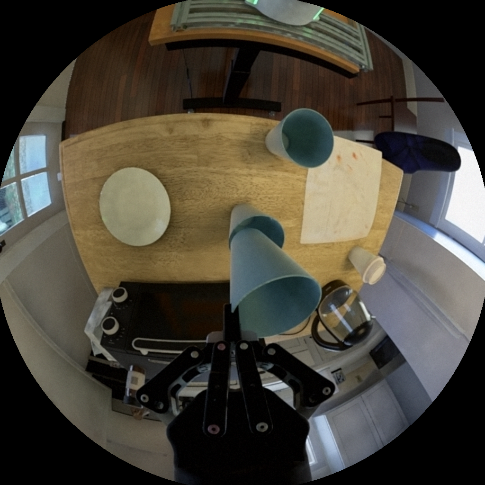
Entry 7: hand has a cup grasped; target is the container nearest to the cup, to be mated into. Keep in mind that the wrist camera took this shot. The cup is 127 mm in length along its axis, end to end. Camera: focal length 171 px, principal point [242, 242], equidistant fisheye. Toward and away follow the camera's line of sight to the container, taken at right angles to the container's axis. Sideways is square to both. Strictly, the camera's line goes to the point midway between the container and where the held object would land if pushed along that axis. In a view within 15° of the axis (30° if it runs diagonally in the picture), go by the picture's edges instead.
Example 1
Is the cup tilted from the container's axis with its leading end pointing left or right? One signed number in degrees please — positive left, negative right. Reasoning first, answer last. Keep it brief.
Leading end at [248, 244]
50 mm back along its center line: [257, 263]
If it were straight, that would be at [256, 263]
The difference has a component of 0.9 px right
At about 0.81 px/mm, that's 0.9 / 0.81 = 1.1 mm
Its tail end leans asin(1.1 / 50) = 1° that way, so its leading end points left
So: 1

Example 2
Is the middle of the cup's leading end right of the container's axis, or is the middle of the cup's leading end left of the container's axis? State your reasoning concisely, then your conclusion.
Leading end at [248, 244], container at [257, 242]
Gap along the axis ≈ 3.1 mm
Pushed straight in, it lands at [248, 243]
Its miss has a component of 9.3 px left
Scale that way ≈ 0.67 px/mm
Offset = 9.3 / 0.67 = 13.9 mm
So: left

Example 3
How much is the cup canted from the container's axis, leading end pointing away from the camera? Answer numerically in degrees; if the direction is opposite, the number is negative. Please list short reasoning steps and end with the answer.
If it were straight, the cup would be seen about 32° from end-on
It's seen about 32° from end-on
Its tail end leans 32 - 32 = 0°
So: 0

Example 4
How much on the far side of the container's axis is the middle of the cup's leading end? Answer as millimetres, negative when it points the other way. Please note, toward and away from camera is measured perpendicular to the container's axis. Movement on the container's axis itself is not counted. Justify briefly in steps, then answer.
Leading end at [248, 244], container at [257, 242]
Gap along the axis ≈ 3.1 mm
Pushed straight in, it lands at [248, 243]
Its miss has a component of 3.4 px towards the camera
Scale that way ≈ 0.57 px/mm
Offset = 3.4 / 0.57 = 6.0 mm
So: -6.0

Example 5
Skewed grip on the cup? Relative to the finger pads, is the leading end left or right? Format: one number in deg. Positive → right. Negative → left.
-7

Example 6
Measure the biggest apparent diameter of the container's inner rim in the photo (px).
56 px

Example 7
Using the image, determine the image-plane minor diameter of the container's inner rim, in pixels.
47 px

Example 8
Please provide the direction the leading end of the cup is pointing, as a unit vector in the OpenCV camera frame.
[-0.19, -0.48, 0.86]

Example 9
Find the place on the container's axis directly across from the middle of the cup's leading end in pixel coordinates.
[258, 243]
